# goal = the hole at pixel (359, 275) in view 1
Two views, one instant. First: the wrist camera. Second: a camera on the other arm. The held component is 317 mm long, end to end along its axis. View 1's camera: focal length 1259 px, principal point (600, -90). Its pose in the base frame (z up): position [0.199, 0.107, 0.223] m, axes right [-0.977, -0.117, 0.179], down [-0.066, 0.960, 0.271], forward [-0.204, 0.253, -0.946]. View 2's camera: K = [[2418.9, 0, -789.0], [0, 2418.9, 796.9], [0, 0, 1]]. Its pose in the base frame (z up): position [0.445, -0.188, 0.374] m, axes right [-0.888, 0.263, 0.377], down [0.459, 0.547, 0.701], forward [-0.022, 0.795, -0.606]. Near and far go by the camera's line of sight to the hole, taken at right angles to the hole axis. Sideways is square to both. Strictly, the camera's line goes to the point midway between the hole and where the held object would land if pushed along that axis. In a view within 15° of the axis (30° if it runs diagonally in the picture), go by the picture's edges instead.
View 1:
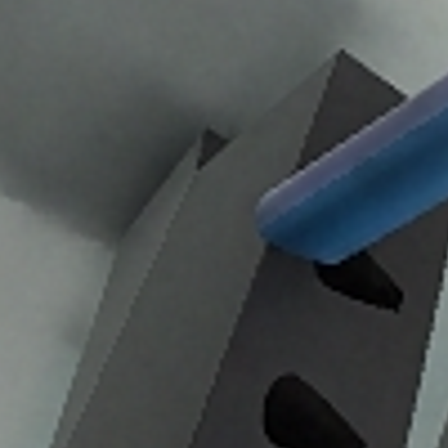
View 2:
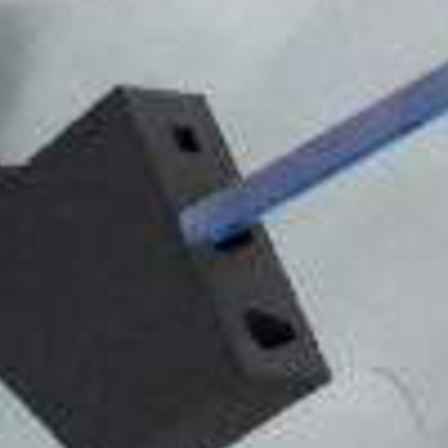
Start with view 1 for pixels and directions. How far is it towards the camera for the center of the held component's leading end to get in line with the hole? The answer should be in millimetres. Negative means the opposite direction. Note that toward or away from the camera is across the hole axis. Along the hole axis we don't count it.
-7.0
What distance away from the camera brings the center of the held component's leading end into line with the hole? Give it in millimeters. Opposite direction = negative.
7.0
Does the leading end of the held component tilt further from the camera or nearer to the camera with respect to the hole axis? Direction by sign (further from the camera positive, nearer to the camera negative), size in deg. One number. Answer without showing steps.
6.3
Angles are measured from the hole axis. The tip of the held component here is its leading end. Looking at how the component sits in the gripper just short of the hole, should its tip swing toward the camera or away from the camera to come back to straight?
Its tip should swing 6.3° toward the camera.
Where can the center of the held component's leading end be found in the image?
(297, 231)
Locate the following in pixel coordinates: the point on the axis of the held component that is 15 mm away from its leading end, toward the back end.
(364, 189)
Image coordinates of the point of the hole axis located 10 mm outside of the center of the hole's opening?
(405, 241)
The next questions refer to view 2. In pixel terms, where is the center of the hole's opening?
(227, 233)
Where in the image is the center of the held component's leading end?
(202, 230)
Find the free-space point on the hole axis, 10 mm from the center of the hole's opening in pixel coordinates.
(266, 204)
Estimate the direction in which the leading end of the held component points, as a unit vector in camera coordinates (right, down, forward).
[-0.48, 0.27, 0.83]
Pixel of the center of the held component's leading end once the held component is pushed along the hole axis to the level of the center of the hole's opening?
(193, 237)
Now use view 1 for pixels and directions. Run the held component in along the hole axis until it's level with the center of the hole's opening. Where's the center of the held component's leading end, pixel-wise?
(287, 239)
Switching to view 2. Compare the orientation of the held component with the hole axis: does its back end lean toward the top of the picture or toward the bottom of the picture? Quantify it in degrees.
Down, 6.9°
